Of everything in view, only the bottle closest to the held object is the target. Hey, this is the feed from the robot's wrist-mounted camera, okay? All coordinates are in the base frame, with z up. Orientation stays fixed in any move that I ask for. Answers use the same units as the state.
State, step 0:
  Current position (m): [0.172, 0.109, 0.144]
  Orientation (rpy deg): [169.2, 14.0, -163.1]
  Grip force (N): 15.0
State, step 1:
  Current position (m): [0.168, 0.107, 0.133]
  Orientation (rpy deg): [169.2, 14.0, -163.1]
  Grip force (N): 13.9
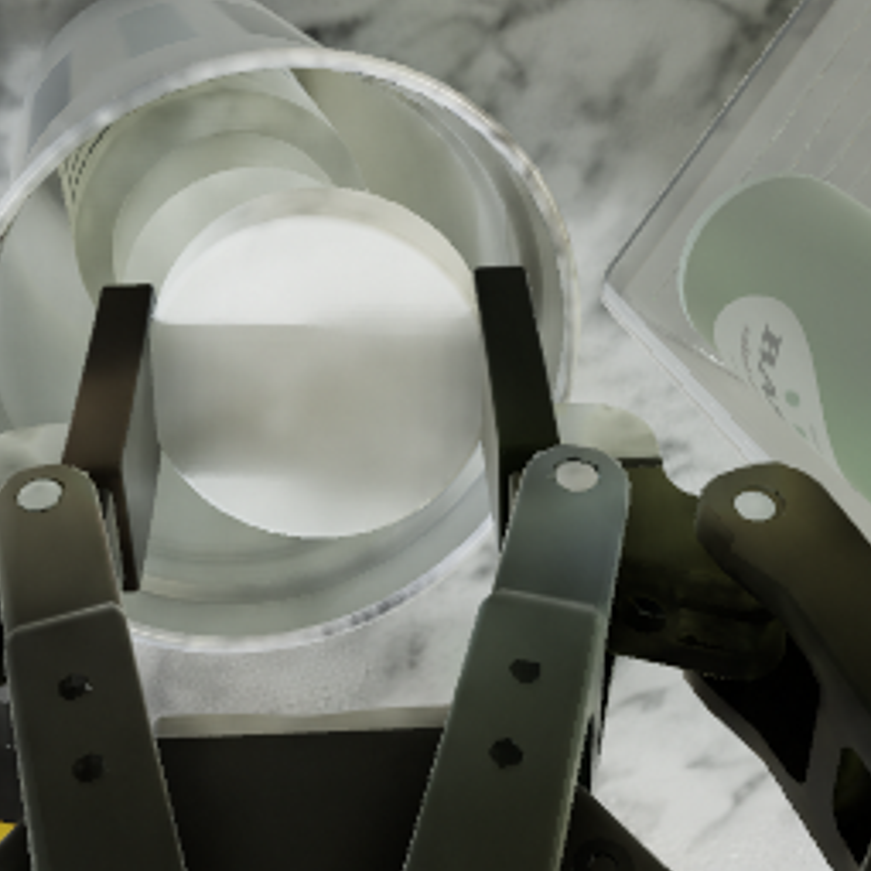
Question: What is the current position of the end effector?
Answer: [0.168, 0.107, 0.133]
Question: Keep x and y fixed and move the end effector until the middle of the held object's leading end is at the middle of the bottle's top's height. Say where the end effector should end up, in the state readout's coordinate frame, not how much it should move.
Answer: [0.168, 0.107, 0.099]
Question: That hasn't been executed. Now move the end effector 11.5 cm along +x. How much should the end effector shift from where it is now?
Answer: [0.115, 0.000, 0.000]
